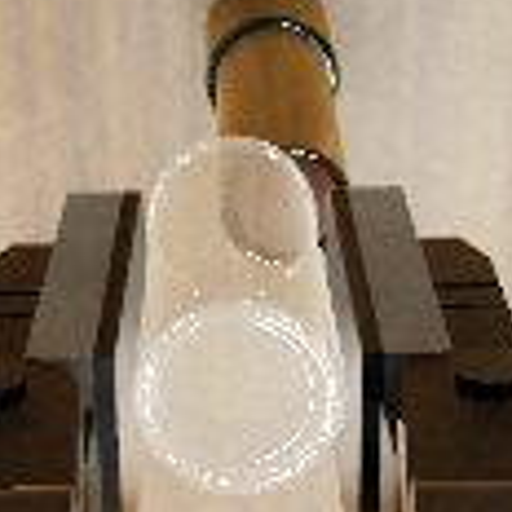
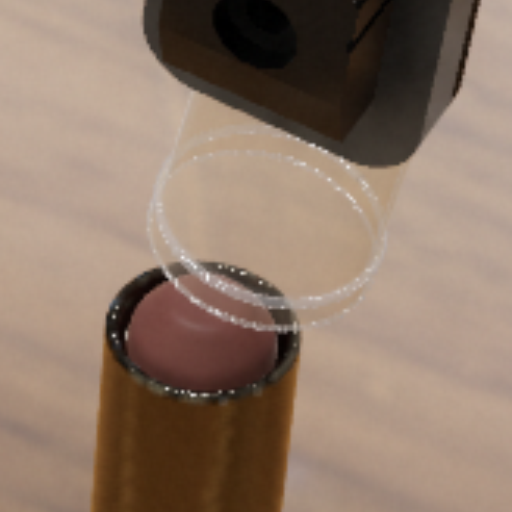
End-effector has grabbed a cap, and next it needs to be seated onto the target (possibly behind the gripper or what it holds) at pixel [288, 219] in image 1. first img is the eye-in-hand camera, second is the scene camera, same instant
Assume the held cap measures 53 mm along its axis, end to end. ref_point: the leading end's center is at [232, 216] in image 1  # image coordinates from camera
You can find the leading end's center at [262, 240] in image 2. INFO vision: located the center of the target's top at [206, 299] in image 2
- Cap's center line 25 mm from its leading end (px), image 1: [235, 290]
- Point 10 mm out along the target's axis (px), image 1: [292, 261]
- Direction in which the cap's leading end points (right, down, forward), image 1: [0.00, -0.24, 0.97]
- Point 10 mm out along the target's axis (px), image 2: [215, 204]
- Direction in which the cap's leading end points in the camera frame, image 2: [-0.22, 0.63, 0.75]
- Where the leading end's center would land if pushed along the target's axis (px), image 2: [260, 257]
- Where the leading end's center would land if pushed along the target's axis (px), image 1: [231, 209]

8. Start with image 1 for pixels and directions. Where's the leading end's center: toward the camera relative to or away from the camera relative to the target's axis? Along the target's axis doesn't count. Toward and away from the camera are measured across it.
Toward

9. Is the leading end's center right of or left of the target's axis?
Left

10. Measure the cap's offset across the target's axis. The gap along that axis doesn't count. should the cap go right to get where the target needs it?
yes

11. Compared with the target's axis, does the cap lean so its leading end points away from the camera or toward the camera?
Away

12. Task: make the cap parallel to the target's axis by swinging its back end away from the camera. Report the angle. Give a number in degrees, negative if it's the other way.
9

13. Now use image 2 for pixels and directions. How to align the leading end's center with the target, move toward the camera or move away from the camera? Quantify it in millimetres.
5.1 mm toward

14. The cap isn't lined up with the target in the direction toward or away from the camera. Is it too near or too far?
Too far
